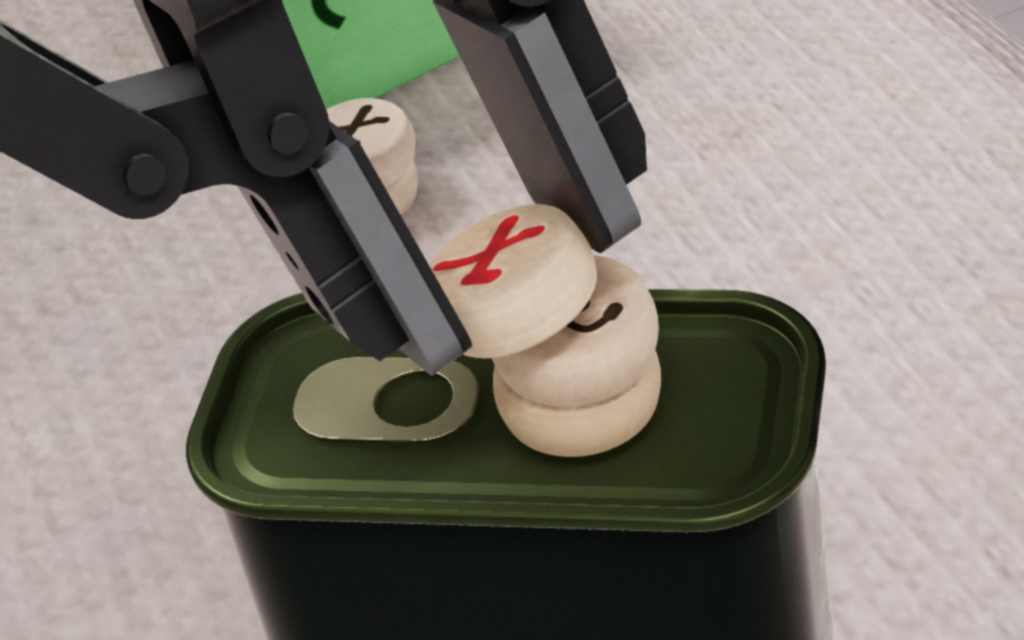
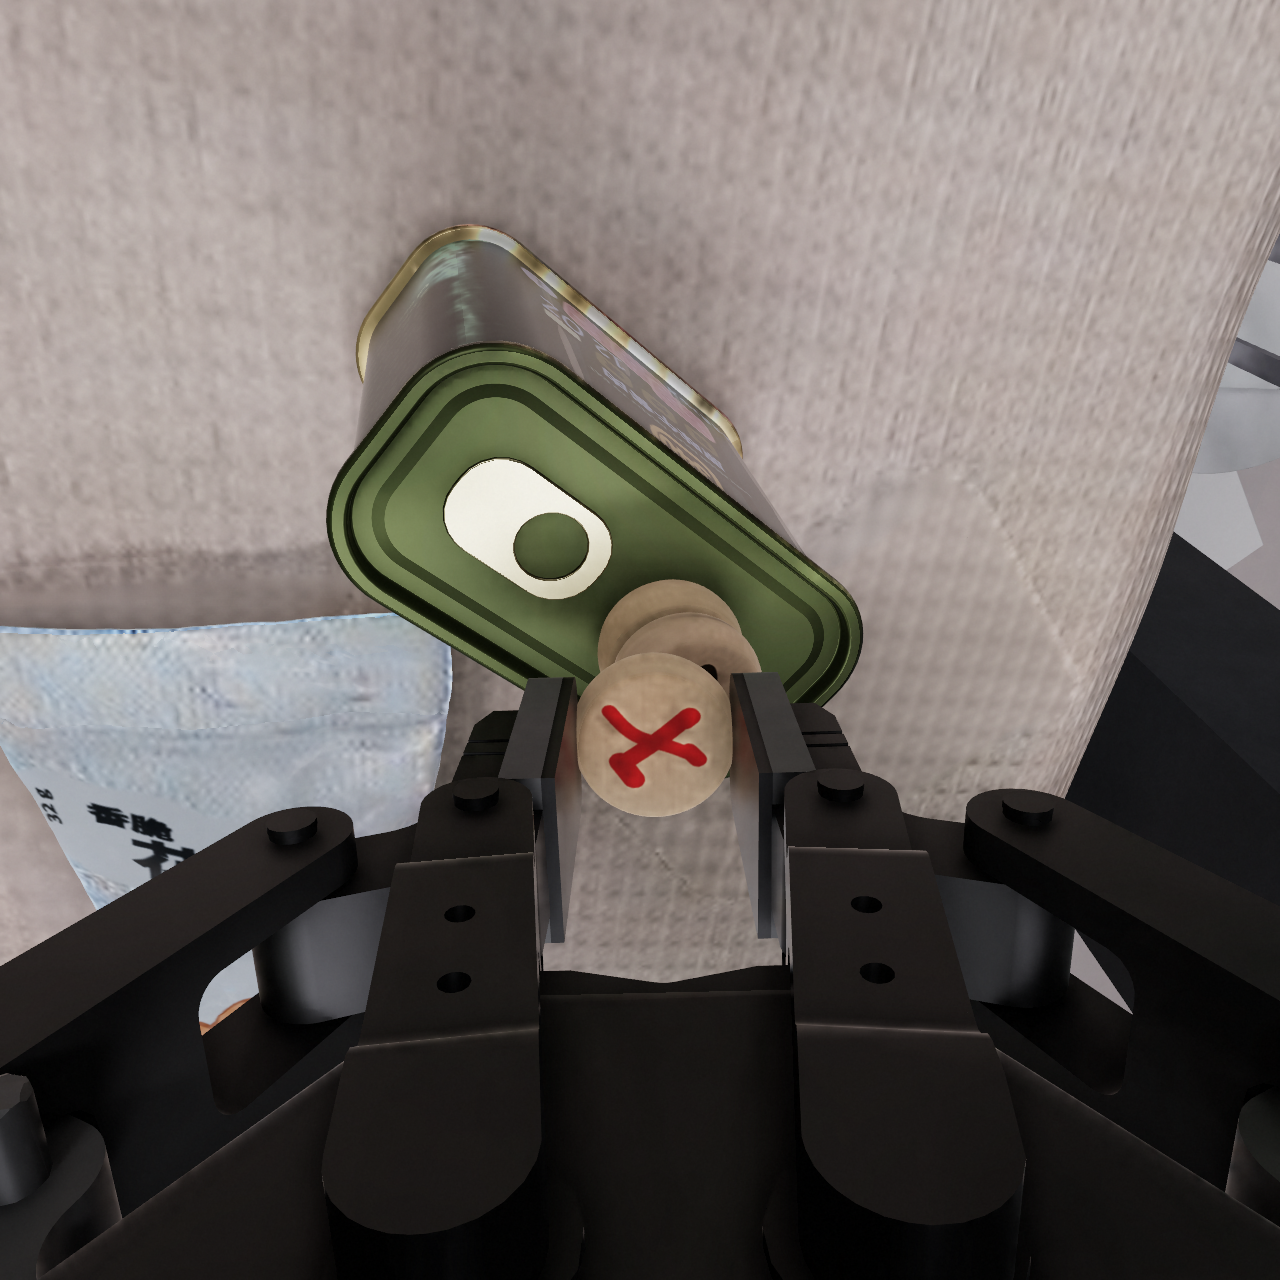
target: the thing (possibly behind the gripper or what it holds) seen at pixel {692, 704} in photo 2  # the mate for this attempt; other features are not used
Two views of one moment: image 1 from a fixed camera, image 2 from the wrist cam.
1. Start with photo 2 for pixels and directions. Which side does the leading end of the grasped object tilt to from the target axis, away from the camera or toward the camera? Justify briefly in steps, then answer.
If it were straight, the grasped object would be seen about 37° from end-on
It's seen about 21° from end-on
Its tail end leans 37 - 21 = 16° toward the camera, so its leading end points away from the camera
So: away

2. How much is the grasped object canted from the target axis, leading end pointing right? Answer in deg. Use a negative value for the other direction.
5

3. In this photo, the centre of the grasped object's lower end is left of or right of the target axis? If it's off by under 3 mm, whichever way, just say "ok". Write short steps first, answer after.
Leading end at (654, 722), target at (692, 704)
Gap along the axis ≈ 3.4 mm
Pushed straight on, it lands at (650, 709)
Its miss has a component of 42.1 px left
Scale that way ≈ 6.33 px/mm
Offset = 42.1 / 6.33 = 6.7 mm
So: left
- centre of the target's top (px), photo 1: (567, 303)
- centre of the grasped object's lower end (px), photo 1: (523, 307)
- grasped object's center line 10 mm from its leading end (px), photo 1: (494, 253)
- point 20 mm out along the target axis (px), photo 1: (547, 196)
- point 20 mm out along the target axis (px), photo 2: (722, 784)
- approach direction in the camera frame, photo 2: [-0.17, -0.52, 0.84]
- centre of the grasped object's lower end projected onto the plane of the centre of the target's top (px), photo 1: (527, 325)

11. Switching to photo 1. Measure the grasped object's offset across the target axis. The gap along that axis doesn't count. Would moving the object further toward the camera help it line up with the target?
No

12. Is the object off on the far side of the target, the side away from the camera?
No
